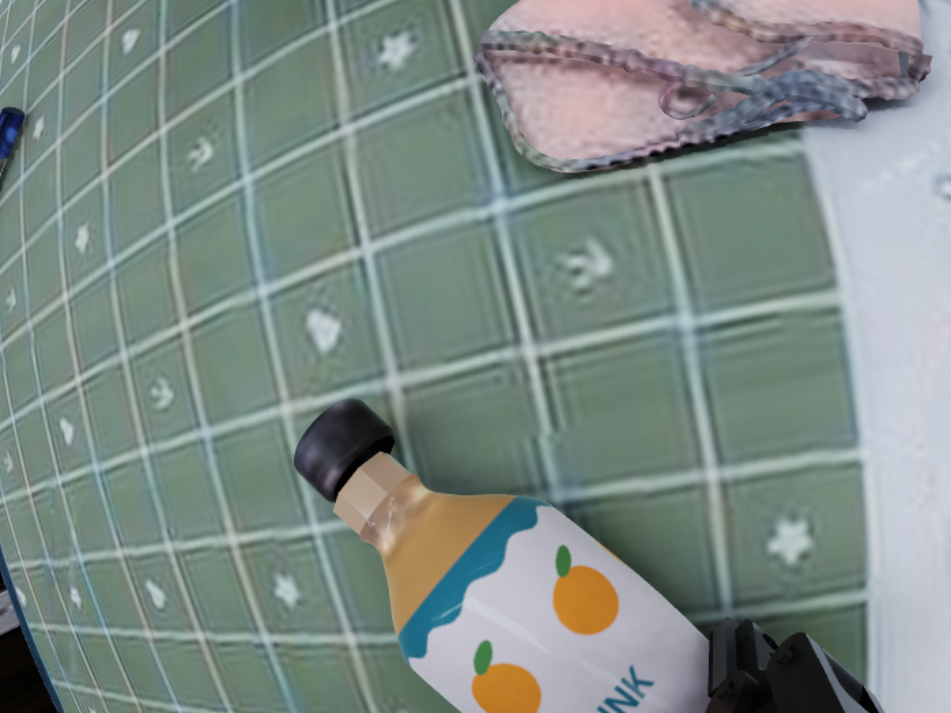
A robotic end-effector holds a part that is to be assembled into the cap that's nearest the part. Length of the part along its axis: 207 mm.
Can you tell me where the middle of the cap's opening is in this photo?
[364, 468]

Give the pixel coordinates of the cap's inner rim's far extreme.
[372, 476]

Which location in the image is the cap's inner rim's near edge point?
[354, 458]

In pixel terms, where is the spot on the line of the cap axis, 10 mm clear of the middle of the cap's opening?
[387, 489]

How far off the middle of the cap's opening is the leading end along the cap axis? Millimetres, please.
2.1 mm

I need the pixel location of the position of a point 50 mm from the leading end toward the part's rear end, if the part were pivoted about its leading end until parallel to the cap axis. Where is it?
[484, 593]

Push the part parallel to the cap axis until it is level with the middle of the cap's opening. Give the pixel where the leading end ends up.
[356, 477]

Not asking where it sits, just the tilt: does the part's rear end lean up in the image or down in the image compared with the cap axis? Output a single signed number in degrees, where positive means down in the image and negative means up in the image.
-1

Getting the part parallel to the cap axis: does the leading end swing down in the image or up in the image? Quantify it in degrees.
up, 1°

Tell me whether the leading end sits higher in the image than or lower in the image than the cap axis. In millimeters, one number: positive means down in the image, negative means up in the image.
3.7

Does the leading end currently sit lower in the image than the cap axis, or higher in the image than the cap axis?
lower

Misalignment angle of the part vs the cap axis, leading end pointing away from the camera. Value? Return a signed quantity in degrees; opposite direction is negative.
-1
